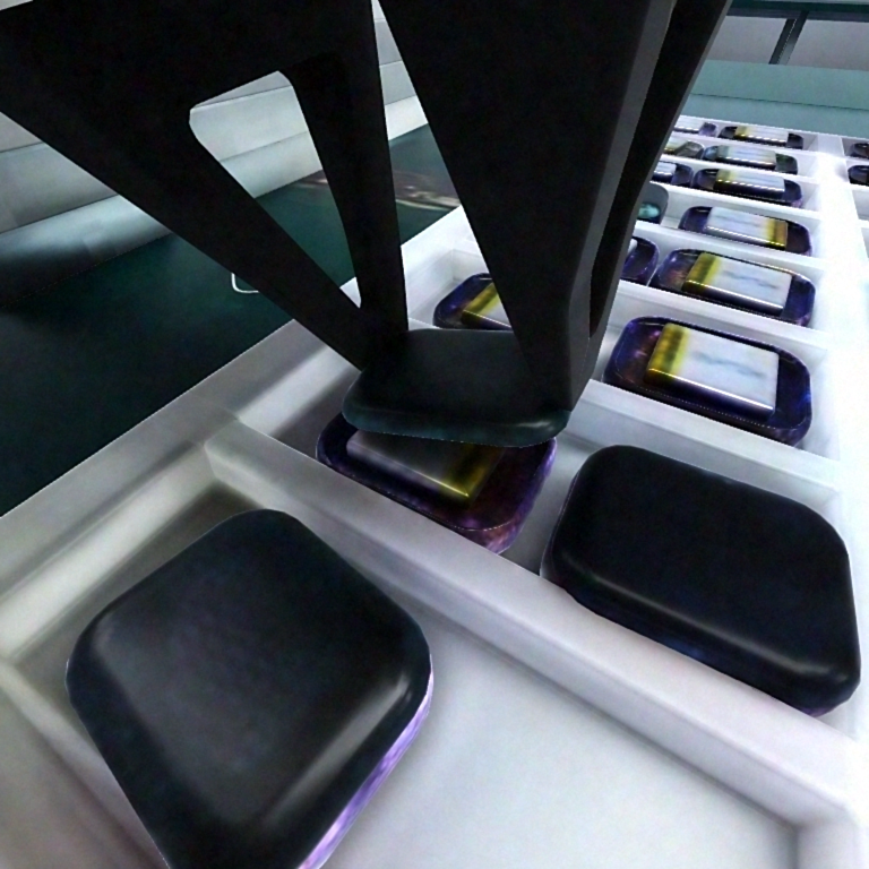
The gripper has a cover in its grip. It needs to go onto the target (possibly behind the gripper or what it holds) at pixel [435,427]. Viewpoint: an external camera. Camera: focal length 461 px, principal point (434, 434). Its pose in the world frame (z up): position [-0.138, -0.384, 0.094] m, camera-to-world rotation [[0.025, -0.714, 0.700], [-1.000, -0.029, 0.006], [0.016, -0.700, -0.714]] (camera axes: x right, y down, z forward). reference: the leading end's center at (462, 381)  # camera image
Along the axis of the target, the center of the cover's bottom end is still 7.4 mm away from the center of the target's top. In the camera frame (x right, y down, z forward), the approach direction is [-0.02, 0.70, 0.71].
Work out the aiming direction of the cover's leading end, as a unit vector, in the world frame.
[-0.11, -0.14, -0.98]
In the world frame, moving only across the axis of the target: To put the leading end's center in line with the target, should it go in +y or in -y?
+y
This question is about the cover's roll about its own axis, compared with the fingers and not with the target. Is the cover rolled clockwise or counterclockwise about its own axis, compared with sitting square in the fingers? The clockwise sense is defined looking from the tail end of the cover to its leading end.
Counterclockwise
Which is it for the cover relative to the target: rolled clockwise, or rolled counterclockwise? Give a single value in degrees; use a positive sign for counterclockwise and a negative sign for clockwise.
+12
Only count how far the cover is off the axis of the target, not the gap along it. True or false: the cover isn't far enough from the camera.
False
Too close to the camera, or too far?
Too far.
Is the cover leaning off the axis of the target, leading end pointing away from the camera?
No
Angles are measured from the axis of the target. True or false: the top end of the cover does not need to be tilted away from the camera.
True
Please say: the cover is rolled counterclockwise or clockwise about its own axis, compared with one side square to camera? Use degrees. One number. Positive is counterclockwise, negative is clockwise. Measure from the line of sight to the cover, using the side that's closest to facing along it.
-19
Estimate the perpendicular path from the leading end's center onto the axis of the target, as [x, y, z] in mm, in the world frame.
[-6.6, 5.3, 0.0]
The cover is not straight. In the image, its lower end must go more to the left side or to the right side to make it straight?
left
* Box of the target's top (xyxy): [343, 372, 522, 499]
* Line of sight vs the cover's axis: 57°
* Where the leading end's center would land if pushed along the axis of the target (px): (460, 407)
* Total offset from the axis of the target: 8.5 mm
